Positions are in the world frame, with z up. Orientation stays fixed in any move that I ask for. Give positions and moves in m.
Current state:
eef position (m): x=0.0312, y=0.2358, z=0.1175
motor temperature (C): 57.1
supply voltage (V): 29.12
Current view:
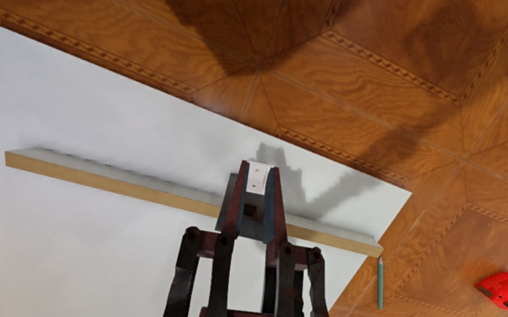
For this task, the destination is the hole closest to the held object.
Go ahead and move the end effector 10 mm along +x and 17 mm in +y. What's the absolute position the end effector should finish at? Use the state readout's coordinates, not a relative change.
x=0.0412, y=0.2528, z=0.1175
